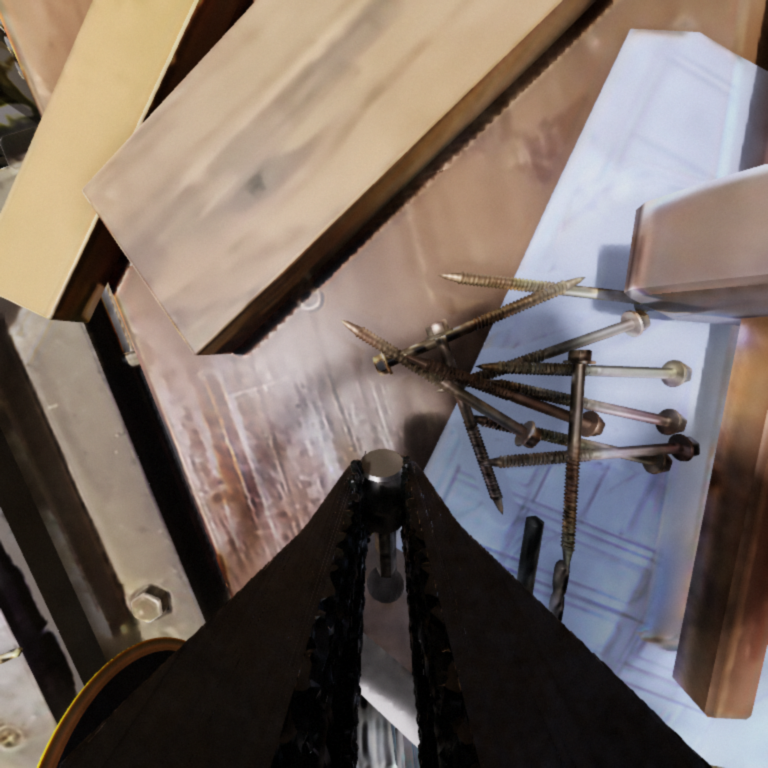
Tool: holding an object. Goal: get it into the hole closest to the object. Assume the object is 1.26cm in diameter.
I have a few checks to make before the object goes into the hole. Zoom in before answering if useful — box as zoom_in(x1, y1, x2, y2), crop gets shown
zoom_in(240, 400, 480, 640)
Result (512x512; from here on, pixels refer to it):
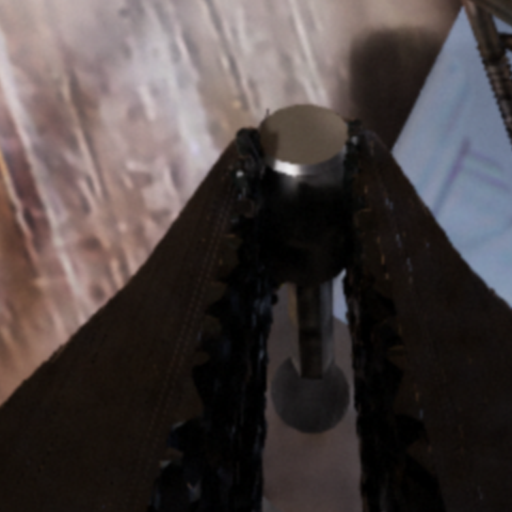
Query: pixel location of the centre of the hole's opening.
x=310, y=391
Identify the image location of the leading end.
x=313, y=363
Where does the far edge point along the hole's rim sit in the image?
x=316, y=353
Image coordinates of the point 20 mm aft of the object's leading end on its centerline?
x=309, y=278
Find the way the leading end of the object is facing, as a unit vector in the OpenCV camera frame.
[0.03, 0.87, 0.48]
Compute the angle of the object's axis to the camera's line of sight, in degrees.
32
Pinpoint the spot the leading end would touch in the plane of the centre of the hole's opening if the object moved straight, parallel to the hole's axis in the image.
x=304, y=411
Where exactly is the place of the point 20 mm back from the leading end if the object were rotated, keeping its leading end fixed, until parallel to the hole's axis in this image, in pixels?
x=327, y=279
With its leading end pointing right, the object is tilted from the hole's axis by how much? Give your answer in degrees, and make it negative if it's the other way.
+7
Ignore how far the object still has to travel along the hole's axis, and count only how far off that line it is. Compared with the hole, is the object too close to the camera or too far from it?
Too close
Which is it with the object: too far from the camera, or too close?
Too close to the camera, 3.4 mm.
